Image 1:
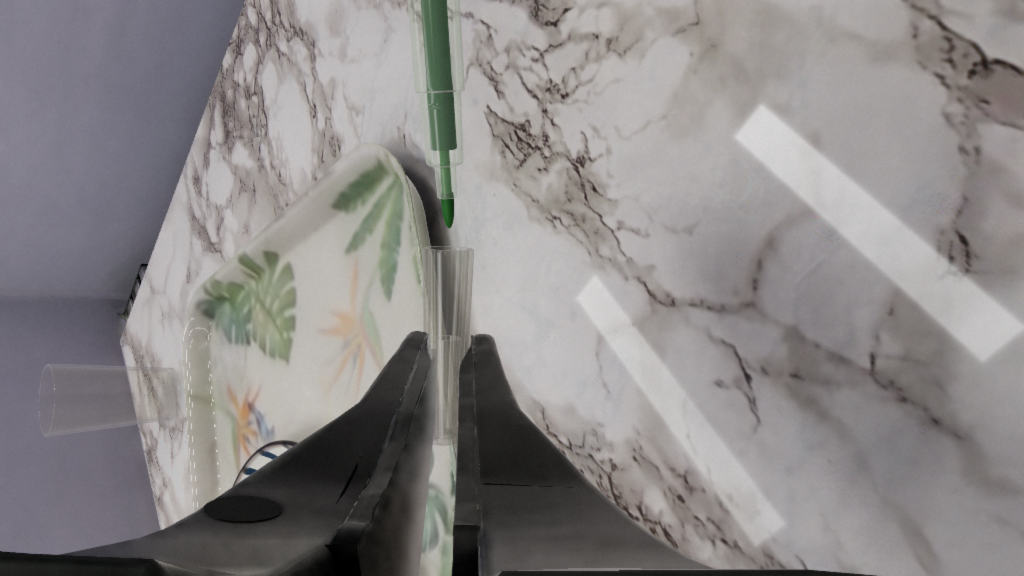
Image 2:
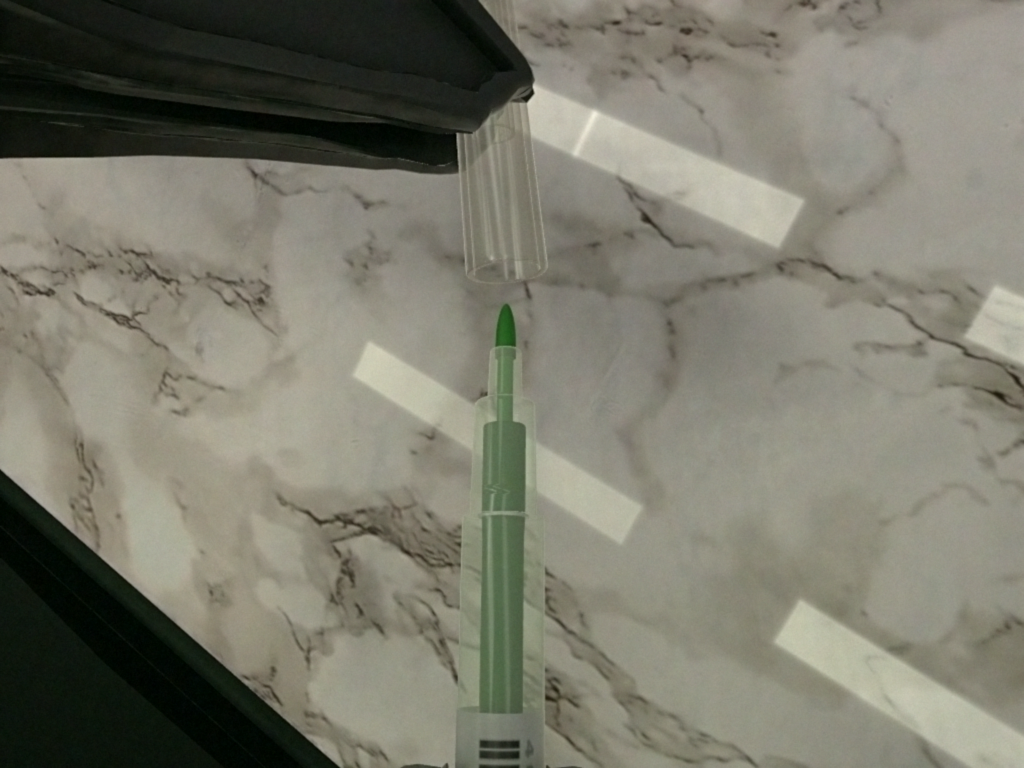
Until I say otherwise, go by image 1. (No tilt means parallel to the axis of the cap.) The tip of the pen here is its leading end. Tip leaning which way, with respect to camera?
Away from the camera.
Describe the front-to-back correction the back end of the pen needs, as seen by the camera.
Leaning away from the camera
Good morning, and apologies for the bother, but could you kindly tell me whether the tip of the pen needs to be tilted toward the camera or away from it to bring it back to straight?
Toward
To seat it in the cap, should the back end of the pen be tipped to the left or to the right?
right
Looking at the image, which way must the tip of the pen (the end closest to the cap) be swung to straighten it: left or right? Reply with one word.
left
